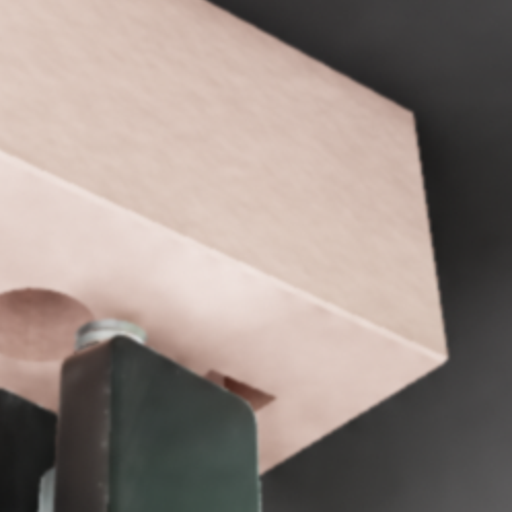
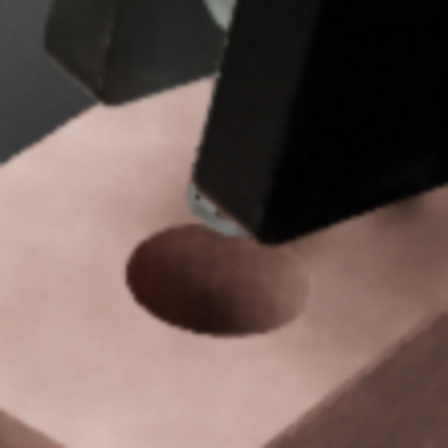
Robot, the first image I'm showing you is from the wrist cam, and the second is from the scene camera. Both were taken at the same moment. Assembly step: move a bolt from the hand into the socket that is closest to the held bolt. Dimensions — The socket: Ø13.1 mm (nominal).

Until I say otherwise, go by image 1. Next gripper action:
Tilt the bolt's back end 7° nearer to the camera, pivoting on its leading end. Move the bolt 8.1 mm to the left. Then guide it straight in.
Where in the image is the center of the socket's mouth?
(35, 326)
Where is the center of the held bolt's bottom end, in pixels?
(110, 337)
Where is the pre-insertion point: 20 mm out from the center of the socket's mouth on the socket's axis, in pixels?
(22, 486)
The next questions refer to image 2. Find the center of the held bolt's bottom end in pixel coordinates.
(238, 204)
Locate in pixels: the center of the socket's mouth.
(219, 278)
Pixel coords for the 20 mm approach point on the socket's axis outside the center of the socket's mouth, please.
(246, 36)
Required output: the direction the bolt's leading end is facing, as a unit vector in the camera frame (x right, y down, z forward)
[-0.14, 0.76, 0.63]
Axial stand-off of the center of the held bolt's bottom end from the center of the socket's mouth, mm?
0.7 mm
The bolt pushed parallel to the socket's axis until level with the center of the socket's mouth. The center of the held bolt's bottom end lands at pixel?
(237, 212)
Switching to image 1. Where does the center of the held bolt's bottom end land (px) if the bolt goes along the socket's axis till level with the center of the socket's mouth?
(111, 332)
